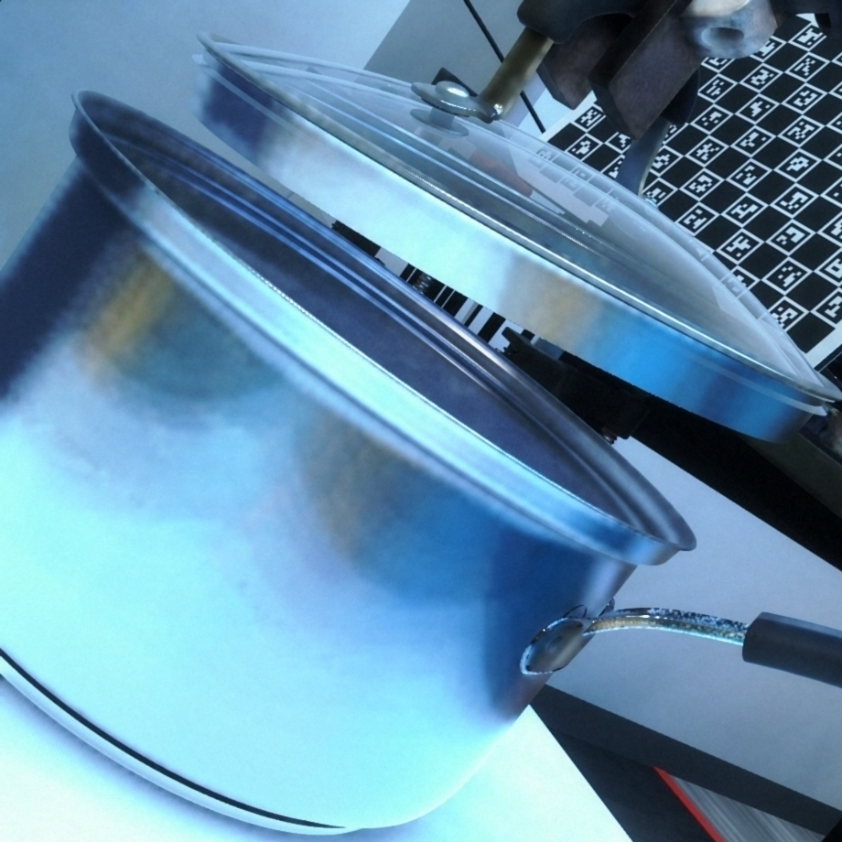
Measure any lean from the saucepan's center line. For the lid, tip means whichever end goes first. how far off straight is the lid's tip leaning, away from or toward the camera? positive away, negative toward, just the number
+3°

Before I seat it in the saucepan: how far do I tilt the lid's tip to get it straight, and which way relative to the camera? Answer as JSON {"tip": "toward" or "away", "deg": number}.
{"tip": "toward", "deg": 3}

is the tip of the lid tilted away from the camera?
yes

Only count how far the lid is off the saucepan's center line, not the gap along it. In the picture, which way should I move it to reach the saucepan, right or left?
left

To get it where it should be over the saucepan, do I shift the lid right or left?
left

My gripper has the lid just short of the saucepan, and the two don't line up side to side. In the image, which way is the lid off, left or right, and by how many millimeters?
Right, 12 mm

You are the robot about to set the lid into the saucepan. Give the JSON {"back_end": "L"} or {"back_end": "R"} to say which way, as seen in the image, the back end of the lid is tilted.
{"back_end": "L"}

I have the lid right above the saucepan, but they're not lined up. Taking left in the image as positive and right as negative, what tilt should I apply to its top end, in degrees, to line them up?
-7°
